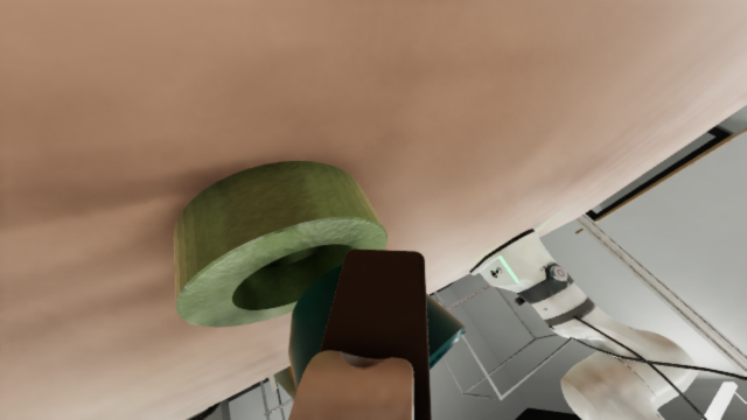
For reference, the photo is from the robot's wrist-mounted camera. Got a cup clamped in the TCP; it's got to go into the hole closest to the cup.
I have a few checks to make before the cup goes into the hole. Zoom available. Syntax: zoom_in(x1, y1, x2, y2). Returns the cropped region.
zoom_in(150, 110, 450, 410)
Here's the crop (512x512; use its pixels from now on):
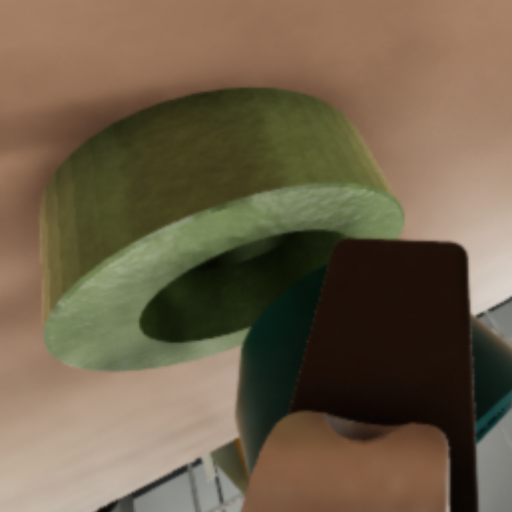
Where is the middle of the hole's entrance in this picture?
(259, 290)
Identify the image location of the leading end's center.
(320, 314)
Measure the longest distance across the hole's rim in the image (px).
229 px
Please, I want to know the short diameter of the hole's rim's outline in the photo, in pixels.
80 px
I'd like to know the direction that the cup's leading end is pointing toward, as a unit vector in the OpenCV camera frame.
[-0.59, -0.58, 0.56]
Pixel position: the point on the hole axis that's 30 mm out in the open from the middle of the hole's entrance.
(294, 396)
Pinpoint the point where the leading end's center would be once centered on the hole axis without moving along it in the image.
(276, 341)
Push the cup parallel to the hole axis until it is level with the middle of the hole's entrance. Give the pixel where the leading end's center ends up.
(300, 264)
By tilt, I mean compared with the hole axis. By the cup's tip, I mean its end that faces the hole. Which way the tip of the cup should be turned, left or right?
It should be turned to the right.
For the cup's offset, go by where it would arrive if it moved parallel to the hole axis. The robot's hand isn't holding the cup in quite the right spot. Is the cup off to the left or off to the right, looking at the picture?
It's off to the right.
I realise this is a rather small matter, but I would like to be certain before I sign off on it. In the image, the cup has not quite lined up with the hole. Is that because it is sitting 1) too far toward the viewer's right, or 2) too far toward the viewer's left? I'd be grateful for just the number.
1
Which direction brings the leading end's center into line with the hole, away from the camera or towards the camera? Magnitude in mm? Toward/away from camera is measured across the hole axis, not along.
away, 5.7 mm
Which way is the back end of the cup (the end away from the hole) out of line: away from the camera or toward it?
Toward it
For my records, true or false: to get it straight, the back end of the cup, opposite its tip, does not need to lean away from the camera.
False
